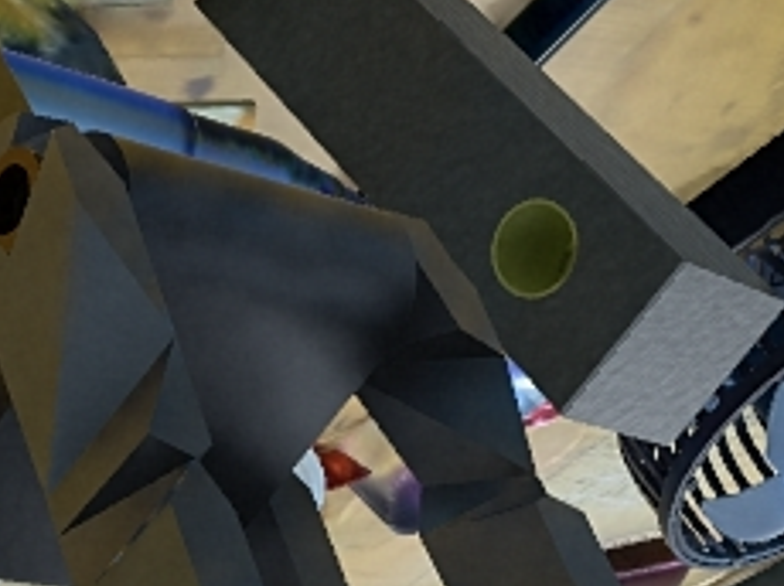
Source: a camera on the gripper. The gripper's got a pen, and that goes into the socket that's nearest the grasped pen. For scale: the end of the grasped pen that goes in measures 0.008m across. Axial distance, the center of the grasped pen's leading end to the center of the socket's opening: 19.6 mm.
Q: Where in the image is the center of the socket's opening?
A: [534, 248]
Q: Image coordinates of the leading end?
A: [371, 210]
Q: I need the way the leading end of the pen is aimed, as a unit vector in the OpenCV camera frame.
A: [0.77, 0.31, 0.56]
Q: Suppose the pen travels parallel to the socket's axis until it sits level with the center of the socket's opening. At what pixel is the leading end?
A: [470, 246]
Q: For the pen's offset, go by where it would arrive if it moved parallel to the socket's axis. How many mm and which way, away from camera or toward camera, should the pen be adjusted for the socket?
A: 8.3 mm toward the camera.
